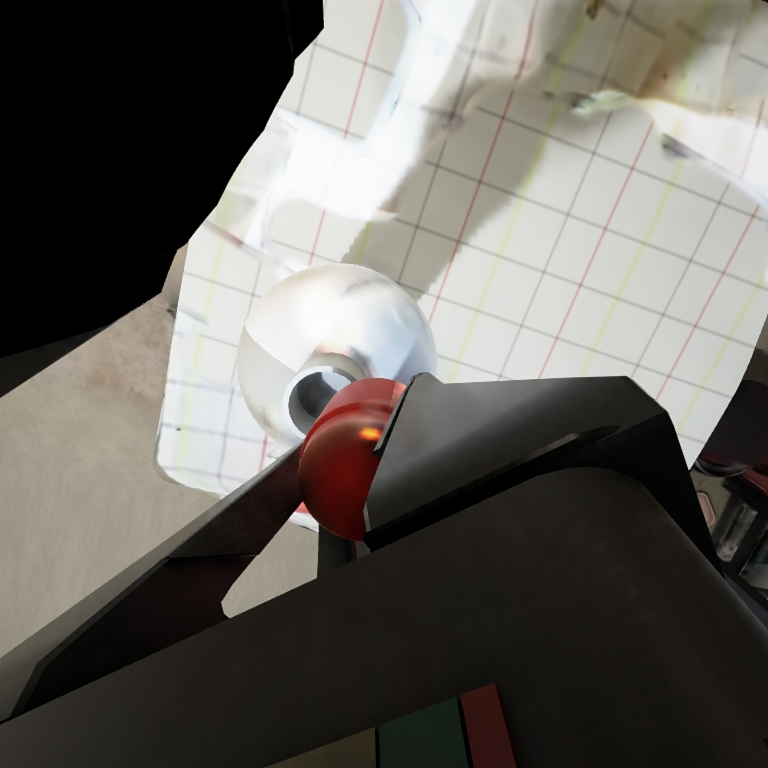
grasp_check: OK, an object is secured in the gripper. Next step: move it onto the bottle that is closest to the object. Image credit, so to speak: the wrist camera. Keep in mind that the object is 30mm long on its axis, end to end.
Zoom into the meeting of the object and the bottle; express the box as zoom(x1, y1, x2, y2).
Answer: zoom(190, 220, 550, 580)
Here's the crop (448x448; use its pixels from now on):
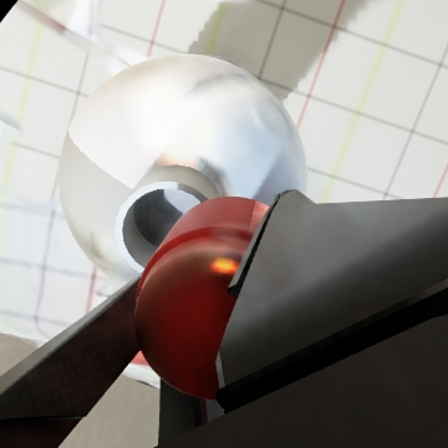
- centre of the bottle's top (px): (168, 232)
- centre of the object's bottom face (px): (234, 261)
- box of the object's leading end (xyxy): [166, 194, 303, 324]
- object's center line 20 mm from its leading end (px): (222, 304)
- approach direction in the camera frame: [-0.01, -0.28, 0.96]
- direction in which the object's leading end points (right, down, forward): [0.09, -0.26, 0.96]
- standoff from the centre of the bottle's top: 6.3 mm
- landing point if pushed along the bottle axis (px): (234, 250)
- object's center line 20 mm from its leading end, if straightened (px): (234, 306)
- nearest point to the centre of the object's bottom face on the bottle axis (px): (164, 242)
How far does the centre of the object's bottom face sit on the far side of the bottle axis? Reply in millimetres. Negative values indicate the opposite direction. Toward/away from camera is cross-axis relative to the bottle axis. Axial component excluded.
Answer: 1.7
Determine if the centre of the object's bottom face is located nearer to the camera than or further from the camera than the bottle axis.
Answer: further
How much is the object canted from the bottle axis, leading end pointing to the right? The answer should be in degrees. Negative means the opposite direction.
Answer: 6
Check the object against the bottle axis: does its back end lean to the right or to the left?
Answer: left
